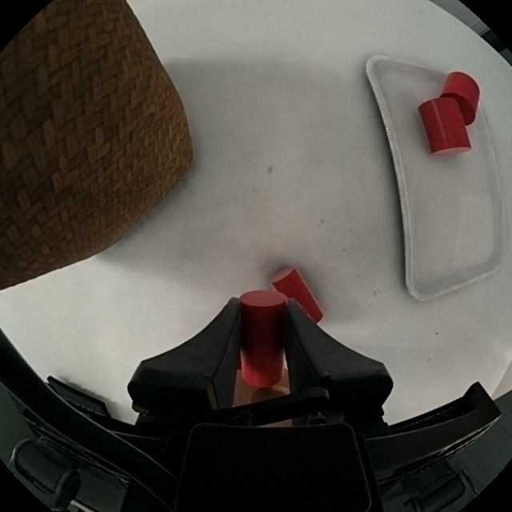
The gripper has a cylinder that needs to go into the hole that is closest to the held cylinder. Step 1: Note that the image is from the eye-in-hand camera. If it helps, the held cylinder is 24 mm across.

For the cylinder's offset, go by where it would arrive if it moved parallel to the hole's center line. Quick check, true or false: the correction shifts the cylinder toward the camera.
True
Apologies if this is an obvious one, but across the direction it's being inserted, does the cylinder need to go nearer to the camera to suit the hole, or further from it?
nearer
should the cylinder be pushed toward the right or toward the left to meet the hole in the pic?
toward the right
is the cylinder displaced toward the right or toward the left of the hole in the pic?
toward the left
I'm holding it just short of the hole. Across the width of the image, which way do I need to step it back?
To the right.
